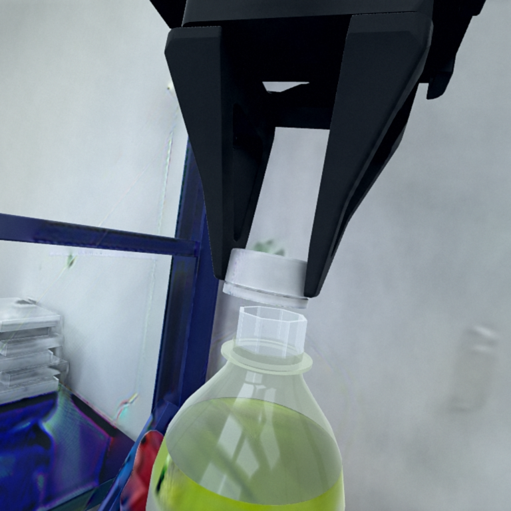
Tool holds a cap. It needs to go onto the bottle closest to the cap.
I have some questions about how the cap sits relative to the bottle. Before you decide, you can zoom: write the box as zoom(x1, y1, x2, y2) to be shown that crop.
zoom(180, 190, 350, 360)
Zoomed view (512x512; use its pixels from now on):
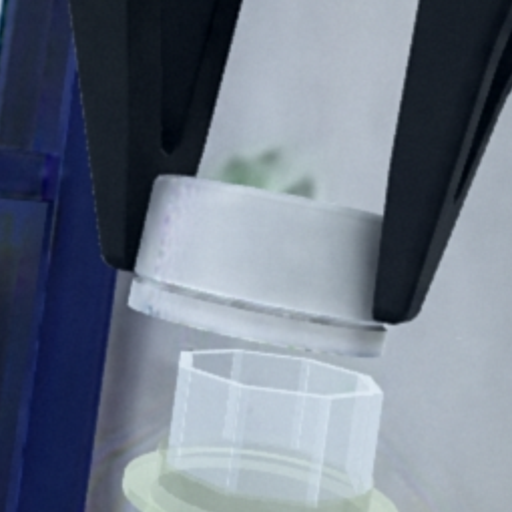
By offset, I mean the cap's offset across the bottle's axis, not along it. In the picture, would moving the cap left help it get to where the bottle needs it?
No
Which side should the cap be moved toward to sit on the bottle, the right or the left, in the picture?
right
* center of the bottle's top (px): [277, 371]
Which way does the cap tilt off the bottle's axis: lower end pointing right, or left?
left
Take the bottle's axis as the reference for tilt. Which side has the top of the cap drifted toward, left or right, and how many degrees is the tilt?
Right, 3°
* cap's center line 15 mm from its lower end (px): [278, 205]
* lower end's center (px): [254, 328]
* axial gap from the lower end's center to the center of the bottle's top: 4.0 mm
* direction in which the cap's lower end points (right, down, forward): [-0.19, 0.98, -0.03]
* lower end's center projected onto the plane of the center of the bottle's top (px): [250, 361]
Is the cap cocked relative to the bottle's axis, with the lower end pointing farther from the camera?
no
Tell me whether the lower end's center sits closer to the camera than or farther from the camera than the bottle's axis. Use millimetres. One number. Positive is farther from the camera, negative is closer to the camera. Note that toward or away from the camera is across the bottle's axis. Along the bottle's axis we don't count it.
4.1
